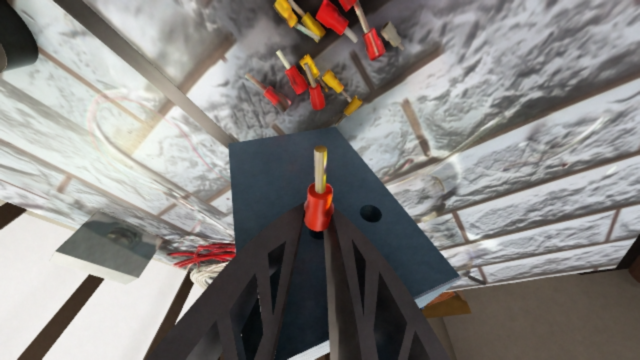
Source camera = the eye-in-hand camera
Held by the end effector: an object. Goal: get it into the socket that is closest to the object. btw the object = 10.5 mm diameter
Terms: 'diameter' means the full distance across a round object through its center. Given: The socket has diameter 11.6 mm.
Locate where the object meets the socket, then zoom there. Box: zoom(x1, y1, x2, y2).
zoom(220, 110, 410, 300)
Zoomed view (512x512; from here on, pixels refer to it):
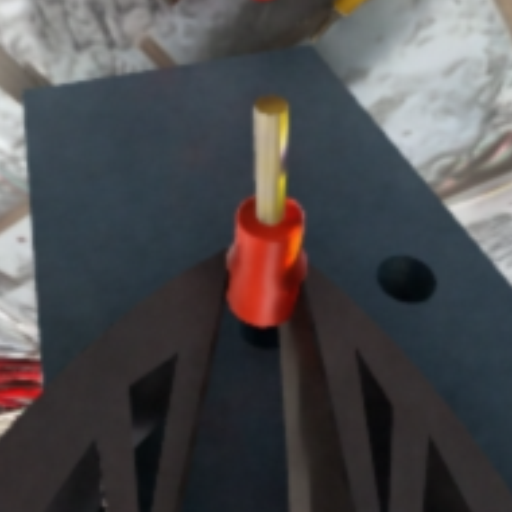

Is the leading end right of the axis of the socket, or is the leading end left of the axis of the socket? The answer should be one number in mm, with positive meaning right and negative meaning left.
-0.7

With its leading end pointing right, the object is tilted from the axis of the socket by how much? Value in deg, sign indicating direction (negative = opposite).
-1.3

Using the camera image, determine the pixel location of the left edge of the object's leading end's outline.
(227, 293)

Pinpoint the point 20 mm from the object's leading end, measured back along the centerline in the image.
(272, 194)

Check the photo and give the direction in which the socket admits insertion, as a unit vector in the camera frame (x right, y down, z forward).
[-0.03, 0.72, 0.69]

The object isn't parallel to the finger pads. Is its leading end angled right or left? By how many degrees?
7.1 degrees right

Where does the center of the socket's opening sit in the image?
(267, 320)

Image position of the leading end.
(264, 295)

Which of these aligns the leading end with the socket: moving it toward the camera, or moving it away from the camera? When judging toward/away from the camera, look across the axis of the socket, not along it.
Away

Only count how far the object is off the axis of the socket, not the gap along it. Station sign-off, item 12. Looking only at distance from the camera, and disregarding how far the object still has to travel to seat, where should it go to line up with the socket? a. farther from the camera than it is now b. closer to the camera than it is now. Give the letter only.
a

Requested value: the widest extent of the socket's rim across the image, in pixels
64

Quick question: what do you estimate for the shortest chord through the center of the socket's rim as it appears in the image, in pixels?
55

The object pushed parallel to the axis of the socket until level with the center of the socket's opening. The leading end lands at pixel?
(261, 370)

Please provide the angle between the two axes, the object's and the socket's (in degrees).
1.3
